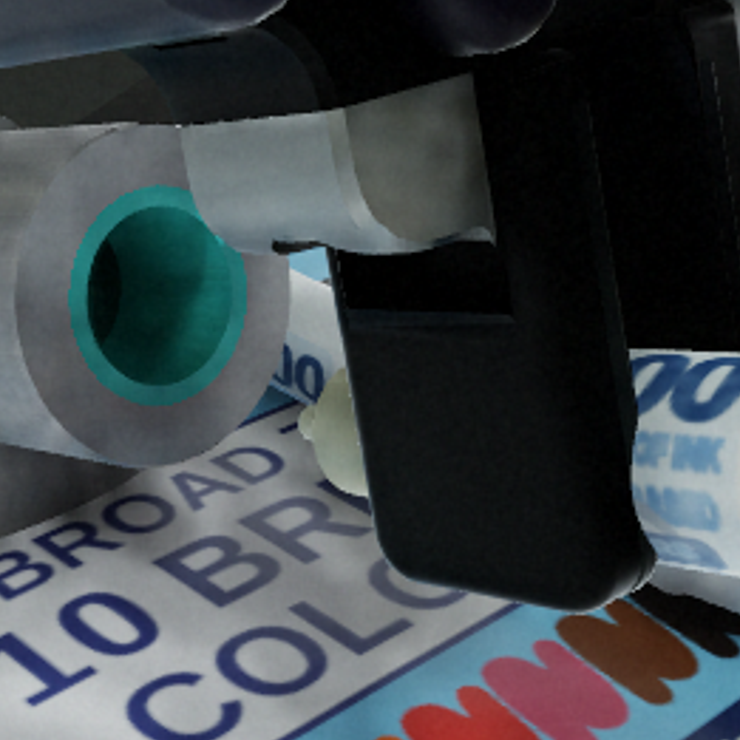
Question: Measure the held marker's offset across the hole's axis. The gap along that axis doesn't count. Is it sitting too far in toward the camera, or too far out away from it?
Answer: Too far in toward the camera
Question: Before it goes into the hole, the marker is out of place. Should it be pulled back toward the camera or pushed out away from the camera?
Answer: Pushed out
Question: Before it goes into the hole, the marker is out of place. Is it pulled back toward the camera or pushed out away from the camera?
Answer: Pulled back
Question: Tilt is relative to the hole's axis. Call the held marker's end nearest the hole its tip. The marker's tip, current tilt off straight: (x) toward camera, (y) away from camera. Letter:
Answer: y
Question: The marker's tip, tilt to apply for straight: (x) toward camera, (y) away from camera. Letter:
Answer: x
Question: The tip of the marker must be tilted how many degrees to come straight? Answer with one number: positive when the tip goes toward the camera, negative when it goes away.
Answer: +2°
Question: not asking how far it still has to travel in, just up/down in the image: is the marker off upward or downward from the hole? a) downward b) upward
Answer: a
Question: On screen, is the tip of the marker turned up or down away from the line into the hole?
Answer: down
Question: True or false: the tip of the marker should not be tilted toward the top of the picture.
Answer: False
